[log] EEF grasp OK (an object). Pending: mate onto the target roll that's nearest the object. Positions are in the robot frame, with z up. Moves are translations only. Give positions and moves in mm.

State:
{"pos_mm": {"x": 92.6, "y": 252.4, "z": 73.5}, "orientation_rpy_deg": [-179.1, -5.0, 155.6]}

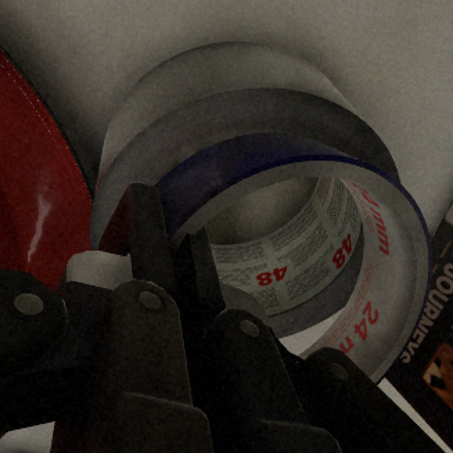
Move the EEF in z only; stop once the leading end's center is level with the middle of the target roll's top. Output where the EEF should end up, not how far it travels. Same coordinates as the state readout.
{"x": 92.6, "y": 252.4, "z": 56.3}
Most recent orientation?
[-179.1, -5.0, 155.6]
